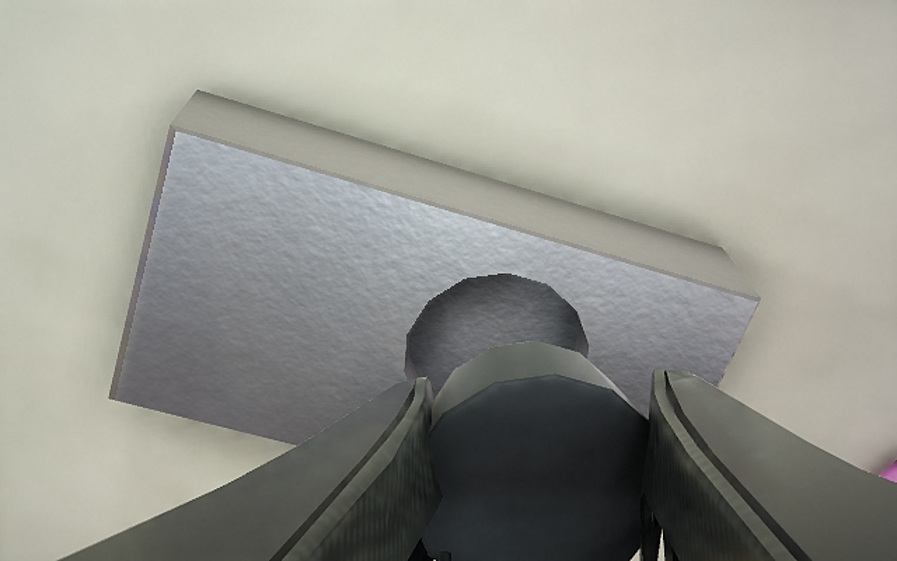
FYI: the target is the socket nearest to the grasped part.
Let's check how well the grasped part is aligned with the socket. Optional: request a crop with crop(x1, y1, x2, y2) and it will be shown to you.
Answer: crop(230, 70, 720, 560)
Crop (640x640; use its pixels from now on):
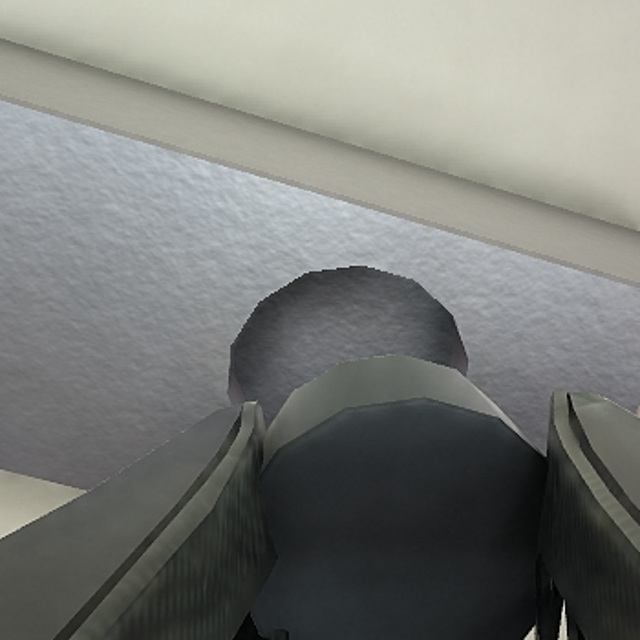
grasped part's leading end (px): (383,461)
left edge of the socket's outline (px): (228,400)
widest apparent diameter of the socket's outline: 241 px
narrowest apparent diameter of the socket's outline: 211 px
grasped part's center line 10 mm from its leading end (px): (399,537)
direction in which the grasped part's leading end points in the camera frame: [-0.04, -0.38, 0.92]
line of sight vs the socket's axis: 28 deg
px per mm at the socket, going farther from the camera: 9.8
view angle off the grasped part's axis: 31 deg
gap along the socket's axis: 2.22 cm
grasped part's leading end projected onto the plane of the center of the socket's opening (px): (355,330)

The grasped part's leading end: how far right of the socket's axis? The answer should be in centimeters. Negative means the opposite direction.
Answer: 0.15

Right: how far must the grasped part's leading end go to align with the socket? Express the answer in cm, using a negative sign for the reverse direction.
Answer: -0.15

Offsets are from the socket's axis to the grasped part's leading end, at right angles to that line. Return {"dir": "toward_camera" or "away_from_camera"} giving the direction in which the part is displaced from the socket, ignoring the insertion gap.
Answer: {"dir": "toward_camera"}

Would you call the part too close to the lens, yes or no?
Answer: Yes
